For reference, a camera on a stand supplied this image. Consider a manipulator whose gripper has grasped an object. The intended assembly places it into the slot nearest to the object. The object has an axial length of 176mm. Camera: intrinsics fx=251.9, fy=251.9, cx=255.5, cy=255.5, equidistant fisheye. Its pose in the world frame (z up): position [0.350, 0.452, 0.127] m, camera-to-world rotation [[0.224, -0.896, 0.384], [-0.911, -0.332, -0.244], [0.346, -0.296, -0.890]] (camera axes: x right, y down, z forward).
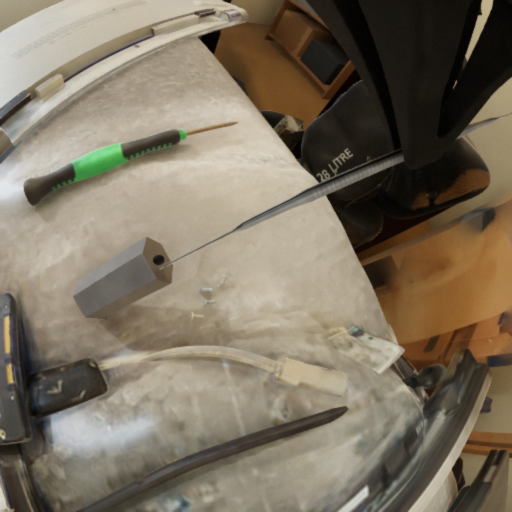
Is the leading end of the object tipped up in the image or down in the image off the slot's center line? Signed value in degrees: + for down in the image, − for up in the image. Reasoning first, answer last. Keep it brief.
Leading end at (158, 269)
50 mm back along its center line: (297, 200)
If it were straight, that would be at (296, 199)
The difference has a component of 0.9 px down in the image
At about 3.34 px/mm, that's 0.9 / 3.34 = 0.3 mm
Its back end leans asin(0.3 / 50) = 0° that way
=> 0
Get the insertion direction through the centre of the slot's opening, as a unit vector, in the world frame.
[-0.53, 0.64, -0.55]
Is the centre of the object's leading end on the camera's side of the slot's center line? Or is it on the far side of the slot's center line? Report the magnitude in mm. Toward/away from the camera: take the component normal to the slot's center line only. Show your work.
Leading end at (158, 269), slot at (158, 259)
Gap along the axis ≈ 0.5 mm
Pushed straight in, it lands at (157, 269)
Its miss has a component of 6.0 px towards the camera
Scale that way ≈ 1.35 px/mm
Offset = 6.0 / 1.35 = 4.4 mm
=> 4.4 mm to the camera's side
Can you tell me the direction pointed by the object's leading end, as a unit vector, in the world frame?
[-0.52, 0.64, -0.56]
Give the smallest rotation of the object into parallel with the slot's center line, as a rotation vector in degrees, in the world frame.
[0, 0, 0]
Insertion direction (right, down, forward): [-0.90, 0.43, 0.13]
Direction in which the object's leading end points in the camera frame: [-0.90, 0.42, 0.14]
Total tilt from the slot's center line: 1°
